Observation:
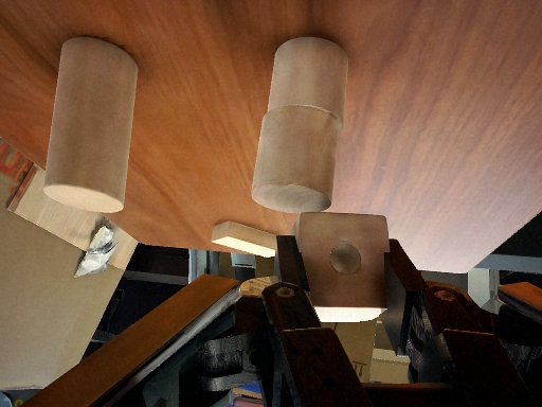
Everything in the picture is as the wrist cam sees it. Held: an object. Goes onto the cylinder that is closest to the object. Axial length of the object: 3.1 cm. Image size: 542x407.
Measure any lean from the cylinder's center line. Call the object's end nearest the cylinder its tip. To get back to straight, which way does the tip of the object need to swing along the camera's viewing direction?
Toward the camera
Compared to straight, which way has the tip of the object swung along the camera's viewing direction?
Away from the camera
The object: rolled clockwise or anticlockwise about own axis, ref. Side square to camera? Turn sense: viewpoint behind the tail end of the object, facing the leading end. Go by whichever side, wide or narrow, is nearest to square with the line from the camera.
clockwise
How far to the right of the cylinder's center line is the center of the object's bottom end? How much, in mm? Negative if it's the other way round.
+15.7
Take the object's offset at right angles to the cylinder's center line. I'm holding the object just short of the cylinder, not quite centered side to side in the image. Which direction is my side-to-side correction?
Leftward.
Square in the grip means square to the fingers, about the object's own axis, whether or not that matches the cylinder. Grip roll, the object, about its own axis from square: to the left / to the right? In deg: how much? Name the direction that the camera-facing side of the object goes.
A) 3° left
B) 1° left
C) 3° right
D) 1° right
C
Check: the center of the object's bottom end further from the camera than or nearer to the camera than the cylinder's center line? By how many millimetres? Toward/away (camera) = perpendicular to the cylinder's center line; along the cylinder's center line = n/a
1.2 mm further
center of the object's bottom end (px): (333, 226)
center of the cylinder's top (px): (291, 200)
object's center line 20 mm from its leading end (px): (335, 283)
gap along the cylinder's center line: 7.7 mm
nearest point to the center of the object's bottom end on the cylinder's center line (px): (288, 221)
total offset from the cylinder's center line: 15.8 mm
